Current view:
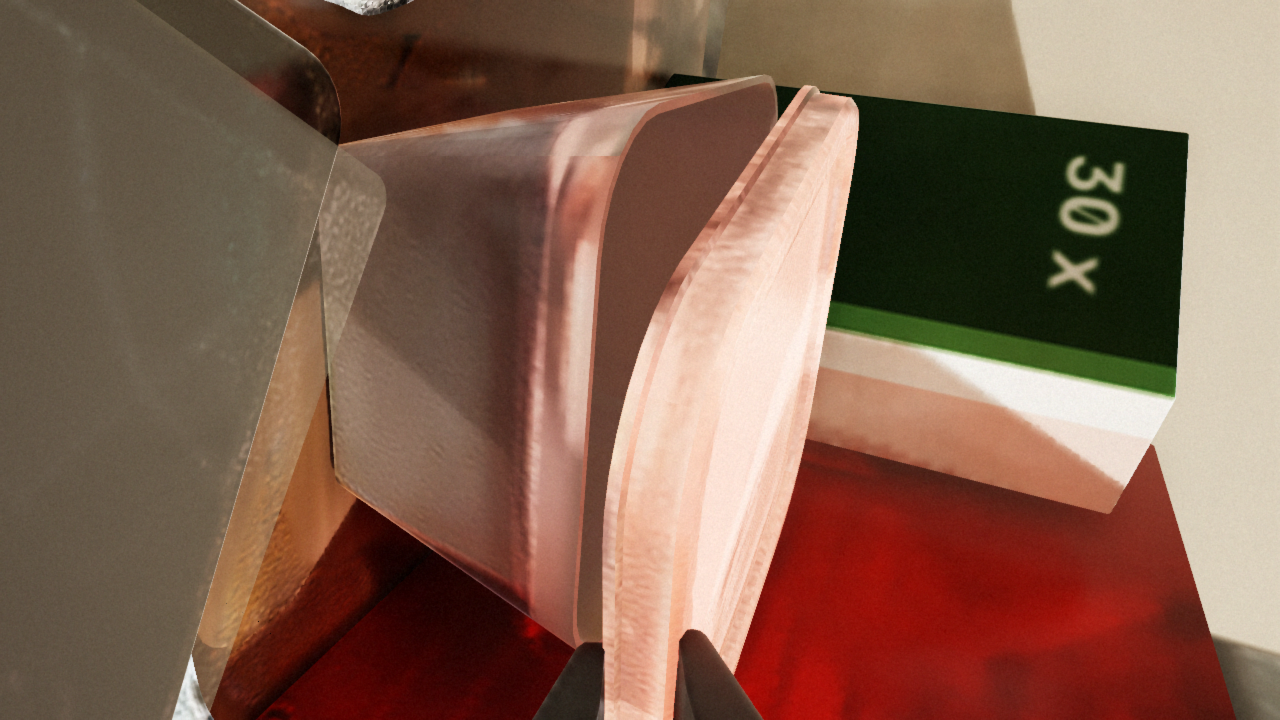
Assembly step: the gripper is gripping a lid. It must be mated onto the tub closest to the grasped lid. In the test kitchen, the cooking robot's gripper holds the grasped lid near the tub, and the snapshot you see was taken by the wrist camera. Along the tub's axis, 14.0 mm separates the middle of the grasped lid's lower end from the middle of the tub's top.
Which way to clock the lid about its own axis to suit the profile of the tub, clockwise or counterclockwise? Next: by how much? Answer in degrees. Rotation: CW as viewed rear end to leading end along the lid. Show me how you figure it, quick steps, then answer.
Across its leading end, its midline runs from (702, 633) to (751, 159)
Matched to the tub, that would run from (686, 673) to (769, 139)
So it's rolled about 12° counterclockwise
Answer: clockwise, 12°
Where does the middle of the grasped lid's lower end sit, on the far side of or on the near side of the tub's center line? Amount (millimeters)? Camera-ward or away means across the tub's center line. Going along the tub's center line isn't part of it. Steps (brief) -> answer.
Leading end at (722, 443), tub at (691, 341)
Gap along the axis ≈ 14.0 mm
Pushed straight on, it lands at (648, 424)
Its miss has a component of 23.0 px to the near side
Scale that way ≈ 1.43 px/mm
Offset = 23.0 / 1.43 = 16.1 mm
Answer: near side, 16.1 mm
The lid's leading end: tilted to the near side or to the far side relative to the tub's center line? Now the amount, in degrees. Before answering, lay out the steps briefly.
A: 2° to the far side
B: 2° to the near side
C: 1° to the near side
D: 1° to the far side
Leading end at (722, 443)
10 mm back along its center line: (778, 458)
If it were straight, that would be at (777, 458)
The difference has a component of 0.3 px to the far side
At about 0.86 px/mm, that's 0.3 / 0.86 = 0.3 mm
Its rear end leans asin(0.3 / 10) = 2° that way, so its leading end points to the near side
Answer: B
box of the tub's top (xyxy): [565, 67, 787, 704]
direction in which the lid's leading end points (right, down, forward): [-0.94, -0.22, 0.27]
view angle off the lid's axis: 81°
